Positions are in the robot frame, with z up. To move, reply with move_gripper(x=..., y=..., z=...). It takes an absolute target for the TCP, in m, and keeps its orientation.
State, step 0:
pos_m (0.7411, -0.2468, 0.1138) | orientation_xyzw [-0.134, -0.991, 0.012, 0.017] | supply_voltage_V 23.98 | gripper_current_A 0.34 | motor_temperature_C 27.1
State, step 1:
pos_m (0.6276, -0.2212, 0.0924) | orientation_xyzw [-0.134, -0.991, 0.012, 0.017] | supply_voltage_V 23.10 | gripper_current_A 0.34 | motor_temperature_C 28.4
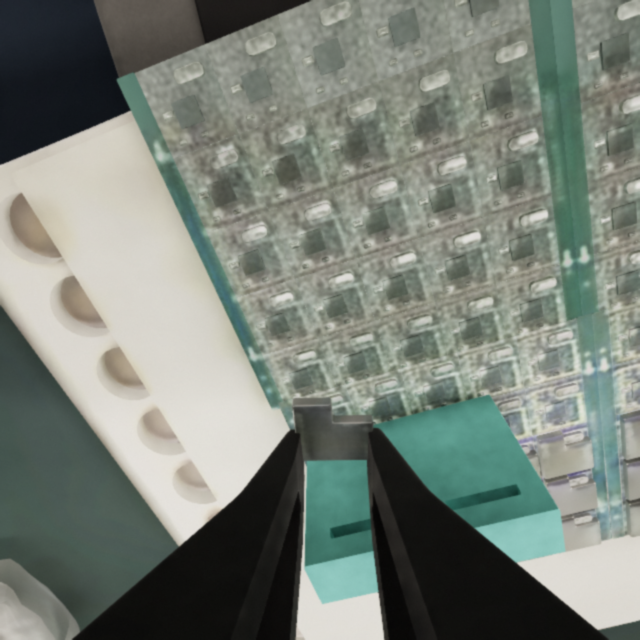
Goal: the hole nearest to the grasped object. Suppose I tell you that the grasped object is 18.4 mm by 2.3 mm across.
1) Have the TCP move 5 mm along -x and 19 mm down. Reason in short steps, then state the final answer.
Now at (0.6276, -0.2212, 0.0924)
Move by (-0.0050, 0.0000, -0.0190)
x: 0.6276 - 0.0050 = 0.6226
y: -0.2212 + 0.0000 = -0.2212
z: 0.0924 - 0.0190 = 0.0734
So: move_gripper(x=0.6226, y=-0.2212, z=0.0734)
